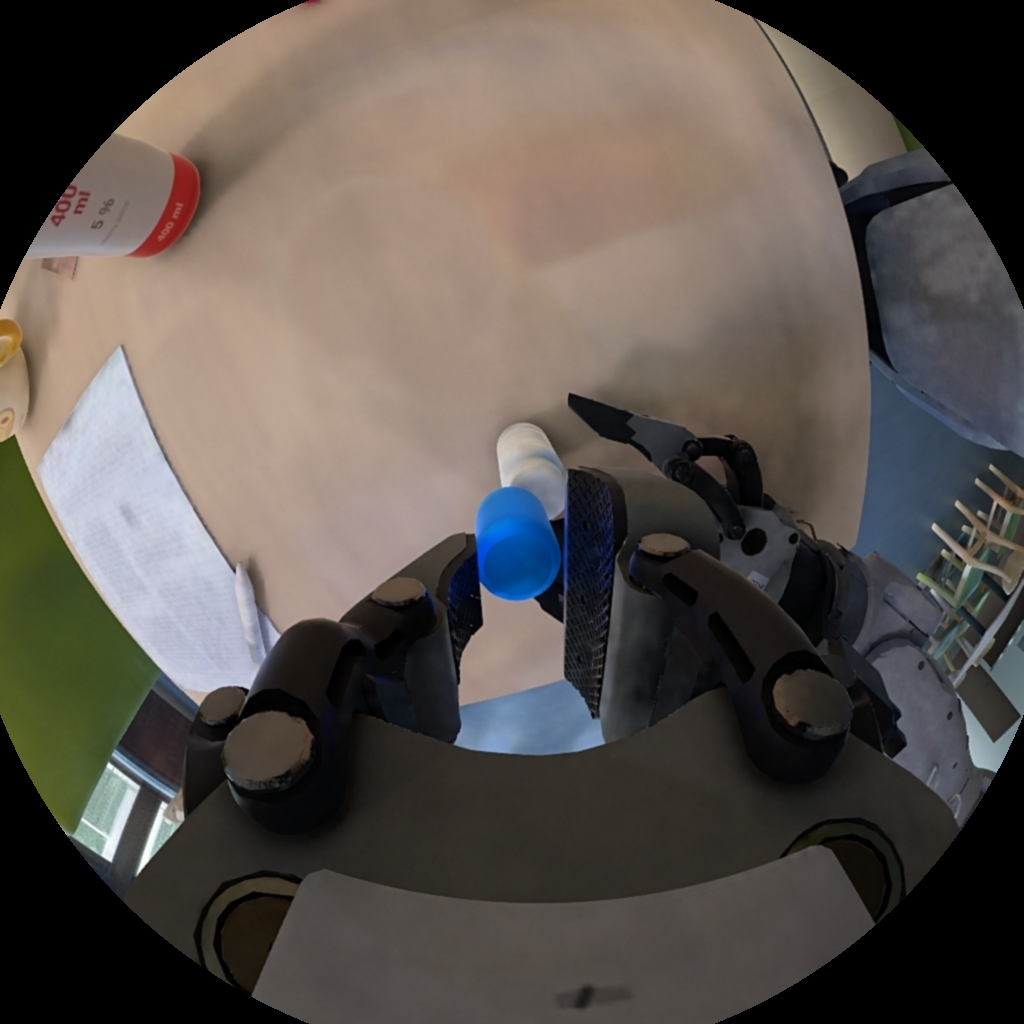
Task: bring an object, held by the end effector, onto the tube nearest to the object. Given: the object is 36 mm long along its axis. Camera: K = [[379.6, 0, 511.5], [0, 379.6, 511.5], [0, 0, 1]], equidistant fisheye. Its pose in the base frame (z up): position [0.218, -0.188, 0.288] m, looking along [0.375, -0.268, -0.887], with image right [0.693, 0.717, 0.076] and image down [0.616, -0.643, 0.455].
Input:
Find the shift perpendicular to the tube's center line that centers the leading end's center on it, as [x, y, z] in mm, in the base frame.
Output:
[3.0, 11.9, 0.0]

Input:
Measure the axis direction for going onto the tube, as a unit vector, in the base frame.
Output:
[0.00, 0.00, -1.00]

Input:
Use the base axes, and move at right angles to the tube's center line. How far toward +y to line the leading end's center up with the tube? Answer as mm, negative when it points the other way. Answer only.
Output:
+12

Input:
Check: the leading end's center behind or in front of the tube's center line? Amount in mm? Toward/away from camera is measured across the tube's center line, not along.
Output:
behind, 4 mm

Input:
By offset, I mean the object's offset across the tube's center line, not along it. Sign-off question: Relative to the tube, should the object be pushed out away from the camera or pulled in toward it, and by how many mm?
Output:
In toward the camera, 4 mm

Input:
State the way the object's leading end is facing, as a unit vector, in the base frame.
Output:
[0.12, -0.09, -0.99]

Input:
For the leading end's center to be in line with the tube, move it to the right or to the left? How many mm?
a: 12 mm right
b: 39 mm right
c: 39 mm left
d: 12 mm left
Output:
a

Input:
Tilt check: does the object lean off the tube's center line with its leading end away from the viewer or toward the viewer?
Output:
away

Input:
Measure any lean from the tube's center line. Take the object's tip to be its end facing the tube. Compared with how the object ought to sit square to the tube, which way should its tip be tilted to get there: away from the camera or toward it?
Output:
Toward it

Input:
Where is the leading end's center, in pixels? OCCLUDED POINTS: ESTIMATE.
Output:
(511, 520)

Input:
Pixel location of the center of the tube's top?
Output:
(539, 497)

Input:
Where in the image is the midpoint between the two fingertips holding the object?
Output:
(519, 550)

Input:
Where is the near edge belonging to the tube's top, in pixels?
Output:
(533, 469)

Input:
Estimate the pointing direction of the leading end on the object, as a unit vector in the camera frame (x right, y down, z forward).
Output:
[-0.05, -0.32, 0.95]

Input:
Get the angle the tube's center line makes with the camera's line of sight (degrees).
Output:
26°

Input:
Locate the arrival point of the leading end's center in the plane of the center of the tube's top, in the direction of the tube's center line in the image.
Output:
(510, 513)
